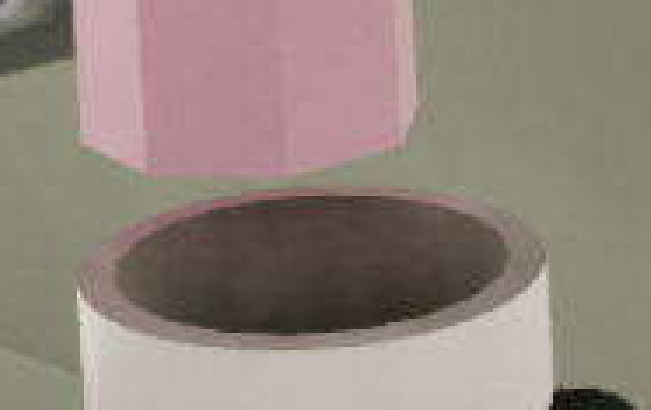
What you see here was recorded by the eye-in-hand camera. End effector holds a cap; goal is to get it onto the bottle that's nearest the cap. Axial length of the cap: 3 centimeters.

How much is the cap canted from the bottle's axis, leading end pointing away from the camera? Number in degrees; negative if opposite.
1

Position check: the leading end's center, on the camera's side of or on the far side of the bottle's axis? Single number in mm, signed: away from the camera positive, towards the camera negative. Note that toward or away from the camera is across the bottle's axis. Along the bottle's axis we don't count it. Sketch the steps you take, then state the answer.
Leading end at (311, 257), bottle at (253, 125)
Gap along the axis ≈ 4.7 mm
Pushed straight on, it lands at (305, 167)
Its miss has a component of 44.7 px towards the camera
Scale that way ≈ 5.83 px/mm
Offset = 44.7 / 5.83 = 7.7 mm
Final answer: -7.7
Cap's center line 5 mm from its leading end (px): (316, 354)
